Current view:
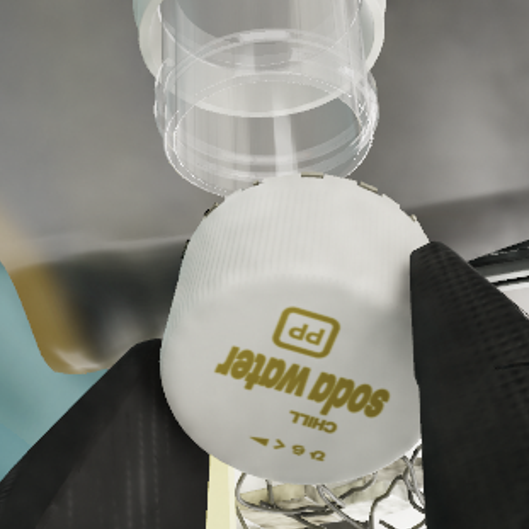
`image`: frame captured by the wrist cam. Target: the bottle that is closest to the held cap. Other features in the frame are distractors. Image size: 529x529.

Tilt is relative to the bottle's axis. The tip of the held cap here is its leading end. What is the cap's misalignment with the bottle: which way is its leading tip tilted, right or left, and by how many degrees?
Right, 7 degrees

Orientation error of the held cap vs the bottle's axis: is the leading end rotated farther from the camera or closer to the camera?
Farther

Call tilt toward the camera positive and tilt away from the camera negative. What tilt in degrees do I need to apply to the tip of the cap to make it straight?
+25°

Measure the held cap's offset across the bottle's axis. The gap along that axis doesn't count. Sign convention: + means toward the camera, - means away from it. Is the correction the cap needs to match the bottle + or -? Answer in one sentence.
The correction is +.

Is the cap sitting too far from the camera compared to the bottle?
Yes

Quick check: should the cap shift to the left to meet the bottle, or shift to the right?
It should shift to the left.

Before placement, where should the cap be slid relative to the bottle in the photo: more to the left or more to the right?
It should be slid more to the left.
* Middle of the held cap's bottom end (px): [310, 284]
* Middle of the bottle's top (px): [268, 143]
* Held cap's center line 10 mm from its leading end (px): [305, 338]
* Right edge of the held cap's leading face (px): [443, 283]
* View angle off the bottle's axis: 53 deg
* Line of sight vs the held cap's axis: 36 deg
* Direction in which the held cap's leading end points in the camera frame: [0.07, -0.54, 0.84]
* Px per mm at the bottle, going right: 8.6
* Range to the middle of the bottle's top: 12.4 cm
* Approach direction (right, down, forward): [-0.07, -0.84, 0.53]
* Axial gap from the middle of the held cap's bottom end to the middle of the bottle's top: 13.6 mm
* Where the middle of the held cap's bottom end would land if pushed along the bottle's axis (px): [303, 188]
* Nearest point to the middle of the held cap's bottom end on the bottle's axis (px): [274, 243]
